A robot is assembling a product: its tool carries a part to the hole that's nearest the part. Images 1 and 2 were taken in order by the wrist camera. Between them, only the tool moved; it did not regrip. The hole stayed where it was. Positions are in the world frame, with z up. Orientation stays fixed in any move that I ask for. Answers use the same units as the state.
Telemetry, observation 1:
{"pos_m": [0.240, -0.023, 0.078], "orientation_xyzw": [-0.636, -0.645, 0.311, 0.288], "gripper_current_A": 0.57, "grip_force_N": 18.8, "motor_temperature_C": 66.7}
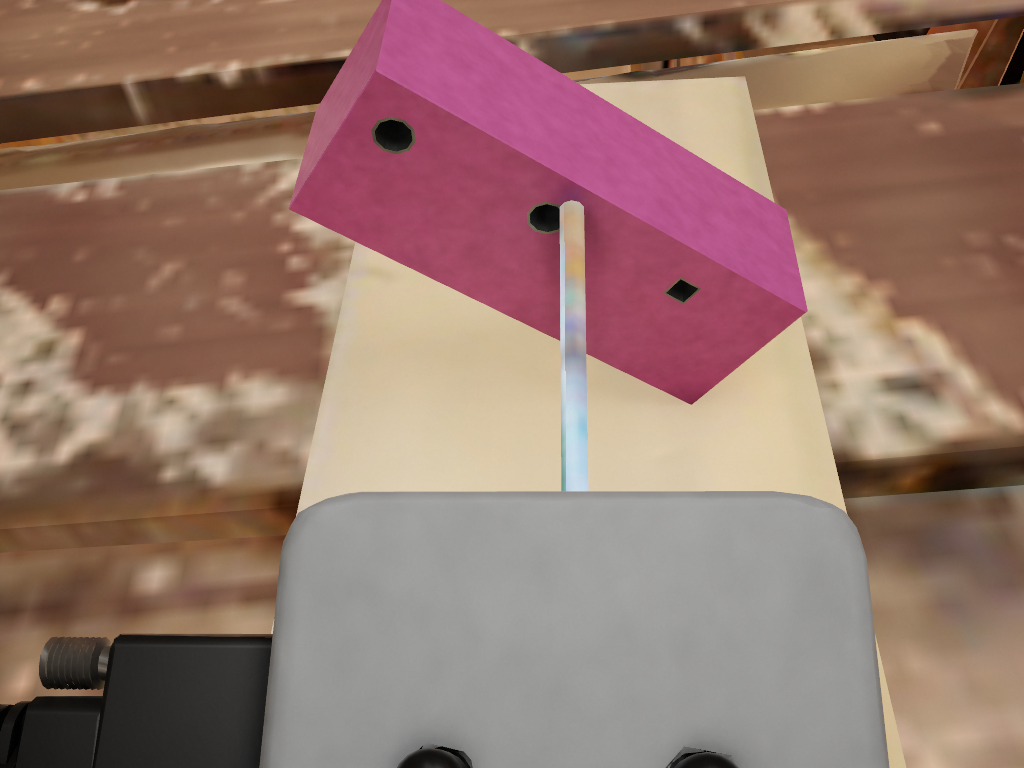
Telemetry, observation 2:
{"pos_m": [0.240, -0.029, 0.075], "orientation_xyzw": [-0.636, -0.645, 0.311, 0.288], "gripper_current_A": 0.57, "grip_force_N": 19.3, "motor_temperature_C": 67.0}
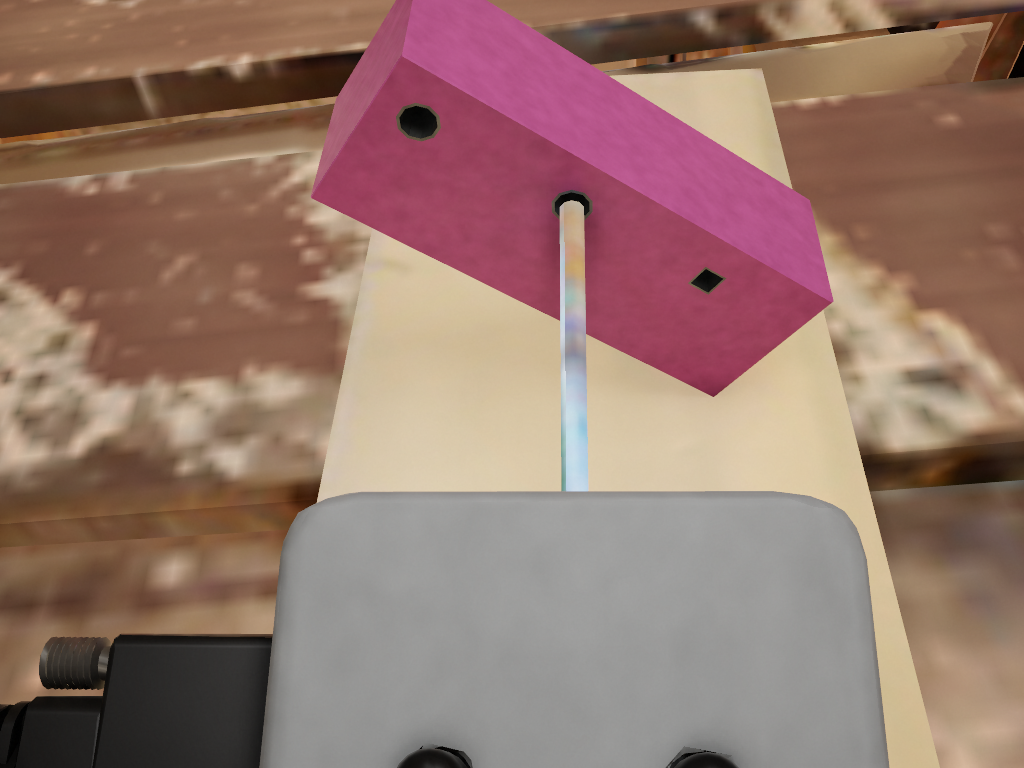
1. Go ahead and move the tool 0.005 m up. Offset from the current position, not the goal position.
[0.000, 0.000, 0.005]
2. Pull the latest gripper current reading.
0.57 A
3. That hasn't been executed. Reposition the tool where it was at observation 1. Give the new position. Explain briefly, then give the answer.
Now at [0.240, -0.029, 0.075]
Move by [0.000, 0.006, 0.003]
x: 0.240 + 0.000 = 0.240
y: -0.029 + 0.006 = -0.023
z: 0.075 + 0.003 = 0.078
=> [0.240, -0.023, 0.078]
